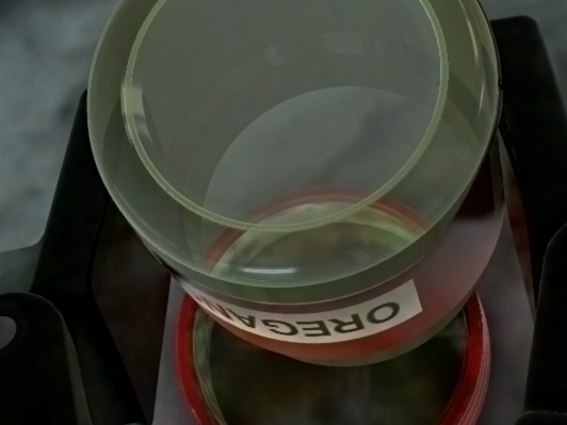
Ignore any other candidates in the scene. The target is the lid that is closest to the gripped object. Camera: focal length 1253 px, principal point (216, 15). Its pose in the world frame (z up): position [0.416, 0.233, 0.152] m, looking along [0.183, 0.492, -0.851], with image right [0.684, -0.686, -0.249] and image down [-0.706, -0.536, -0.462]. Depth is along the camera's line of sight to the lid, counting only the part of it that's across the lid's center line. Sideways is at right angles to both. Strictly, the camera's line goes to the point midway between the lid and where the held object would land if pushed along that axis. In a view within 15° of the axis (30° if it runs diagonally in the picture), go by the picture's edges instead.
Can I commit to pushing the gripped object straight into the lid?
No. Move the gripped object 10 mm to the left and 9 mm nearer to the camera. Then guide it straight in.

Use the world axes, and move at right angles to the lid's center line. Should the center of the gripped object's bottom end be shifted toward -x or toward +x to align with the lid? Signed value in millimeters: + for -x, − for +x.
12

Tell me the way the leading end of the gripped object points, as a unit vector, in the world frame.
[-0.01, 0.03, -1.00]

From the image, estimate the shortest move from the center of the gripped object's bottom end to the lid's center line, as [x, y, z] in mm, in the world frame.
[-12.4, -5.5, 0.0]

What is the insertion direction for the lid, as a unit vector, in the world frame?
[0.00, 0.00, -1.00]

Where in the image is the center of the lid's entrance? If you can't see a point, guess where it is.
(324, 330)

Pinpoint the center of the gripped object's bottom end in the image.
(342, 219)

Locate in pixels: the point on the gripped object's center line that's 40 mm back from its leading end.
(293, 105)

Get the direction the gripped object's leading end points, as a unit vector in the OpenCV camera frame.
[0.22, 0.46, 0.86]

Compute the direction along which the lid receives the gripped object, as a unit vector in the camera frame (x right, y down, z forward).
[0.25, 0.46, 0.85]

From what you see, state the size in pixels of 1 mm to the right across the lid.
7.1

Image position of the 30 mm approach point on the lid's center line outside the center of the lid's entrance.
(280, 269)

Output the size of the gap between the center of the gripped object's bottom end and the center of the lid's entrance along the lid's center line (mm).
10 mm

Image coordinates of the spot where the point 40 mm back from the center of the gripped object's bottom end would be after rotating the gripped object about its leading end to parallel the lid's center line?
(283, 102)

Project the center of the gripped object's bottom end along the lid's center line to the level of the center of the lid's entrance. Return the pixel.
(353, 241)
